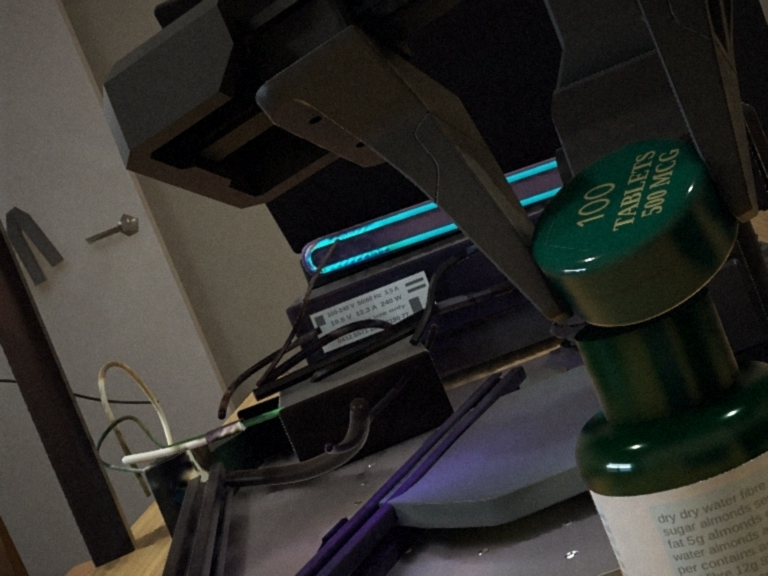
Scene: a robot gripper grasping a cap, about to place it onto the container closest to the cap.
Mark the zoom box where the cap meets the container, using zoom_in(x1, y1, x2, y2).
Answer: zoom_in(418, 110, 768, 460)
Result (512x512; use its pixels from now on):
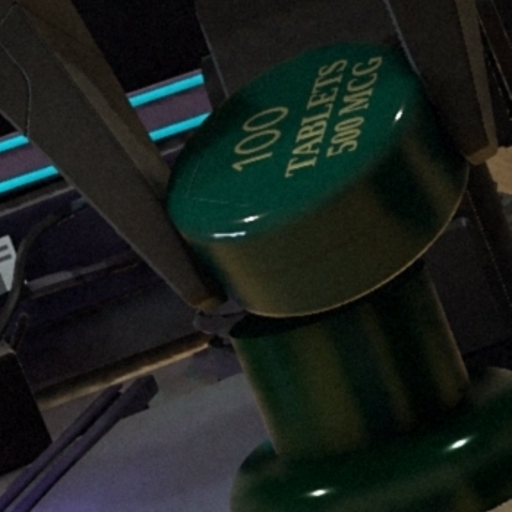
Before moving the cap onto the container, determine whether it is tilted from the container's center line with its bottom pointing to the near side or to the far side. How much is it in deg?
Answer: Far side, 24°
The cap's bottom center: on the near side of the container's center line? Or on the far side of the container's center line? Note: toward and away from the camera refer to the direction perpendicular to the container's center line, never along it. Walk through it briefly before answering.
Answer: Bottom at (343, 219), container at (325, 297)
Gap along the axis ≈ 11.7 mm
Pushed straight on, it lands at (372, 294)
Its miss has a component of 12.5 px to the near side
Scale that way ≈ 1.3 px/mm
Offset = 12.5 / 1.3 = 9.6 mm
Answer: Near side
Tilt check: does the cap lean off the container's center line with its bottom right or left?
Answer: Right
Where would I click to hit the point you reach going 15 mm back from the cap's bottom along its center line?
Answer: (292, 144)
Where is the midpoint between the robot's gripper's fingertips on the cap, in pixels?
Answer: (354, 227)
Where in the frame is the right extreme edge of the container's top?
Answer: (425, 261)
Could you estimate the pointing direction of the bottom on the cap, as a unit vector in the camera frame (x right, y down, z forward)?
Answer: [0.57, 0.69, 0.44]
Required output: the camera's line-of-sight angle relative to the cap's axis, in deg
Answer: 58°
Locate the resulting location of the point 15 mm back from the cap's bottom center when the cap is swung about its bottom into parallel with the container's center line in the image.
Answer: (305, 122)
